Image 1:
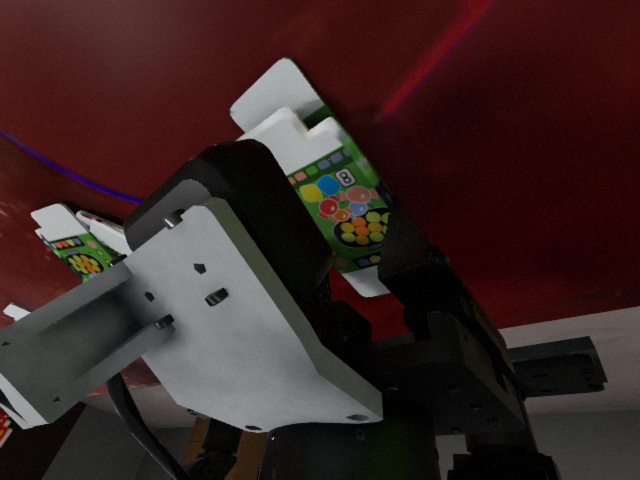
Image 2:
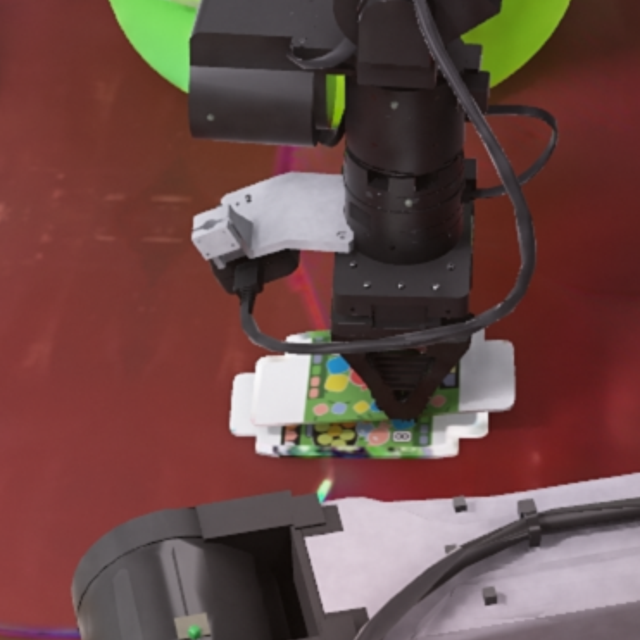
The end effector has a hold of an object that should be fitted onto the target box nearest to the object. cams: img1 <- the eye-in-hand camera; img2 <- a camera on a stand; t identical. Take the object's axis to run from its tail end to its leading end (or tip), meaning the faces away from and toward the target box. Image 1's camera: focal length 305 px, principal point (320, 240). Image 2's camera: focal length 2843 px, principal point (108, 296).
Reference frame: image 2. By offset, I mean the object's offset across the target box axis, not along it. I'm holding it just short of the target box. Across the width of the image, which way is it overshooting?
To the right.

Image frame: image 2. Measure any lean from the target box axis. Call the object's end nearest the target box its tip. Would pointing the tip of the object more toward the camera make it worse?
No

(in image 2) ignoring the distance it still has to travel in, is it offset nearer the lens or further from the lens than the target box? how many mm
further from the lens, 6.6 mm

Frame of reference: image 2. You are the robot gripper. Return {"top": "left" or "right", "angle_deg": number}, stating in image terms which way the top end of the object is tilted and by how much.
{"top": "left", "angle_deg": 6}

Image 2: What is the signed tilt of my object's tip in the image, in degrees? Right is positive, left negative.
6°
